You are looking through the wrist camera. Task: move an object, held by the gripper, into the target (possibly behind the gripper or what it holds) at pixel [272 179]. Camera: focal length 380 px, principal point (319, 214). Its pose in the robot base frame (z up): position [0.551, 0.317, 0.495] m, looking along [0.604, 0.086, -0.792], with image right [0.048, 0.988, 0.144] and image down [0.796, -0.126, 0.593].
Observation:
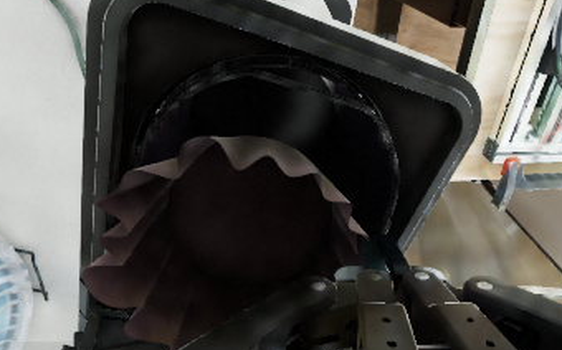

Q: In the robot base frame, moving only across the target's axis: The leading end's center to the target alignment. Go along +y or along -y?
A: +y
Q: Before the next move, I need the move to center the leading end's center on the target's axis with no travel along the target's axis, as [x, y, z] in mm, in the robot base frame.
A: [-15.7, 13.8, 0.0]
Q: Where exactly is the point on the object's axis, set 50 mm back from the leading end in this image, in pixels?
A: (246, 262)
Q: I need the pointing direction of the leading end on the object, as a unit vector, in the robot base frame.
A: [0.22, 0.02, -0.98]
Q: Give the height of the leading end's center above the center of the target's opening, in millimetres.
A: 11 mm
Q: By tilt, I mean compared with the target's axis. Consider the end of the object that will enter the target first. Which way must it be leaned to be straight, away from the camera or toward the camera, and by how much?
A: Toward the camera, 13°
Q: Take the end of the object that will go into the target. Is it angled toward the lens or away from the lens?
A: Away from the lens
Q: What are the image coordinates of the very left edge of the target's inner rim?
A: (144, 183)
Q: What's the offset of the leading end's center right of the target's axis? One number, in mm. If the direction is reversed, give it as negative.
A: -12
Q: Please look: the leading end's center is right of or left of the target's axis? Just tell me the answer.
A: left
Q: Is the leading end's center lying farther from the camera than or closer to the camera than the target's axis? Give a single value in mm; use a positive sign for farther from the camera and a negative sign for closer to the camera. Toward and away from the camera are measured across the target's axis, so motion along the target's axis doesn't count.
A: 17
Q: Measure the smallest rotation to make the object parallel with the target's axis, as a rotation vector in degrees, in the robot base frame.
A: [-1, 13, 0]
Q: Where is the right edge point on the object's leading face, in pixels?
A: (332, 214)
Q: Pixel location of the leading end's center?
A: (252, 216)
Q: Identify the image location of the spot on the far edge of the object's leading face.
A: (255, 284)
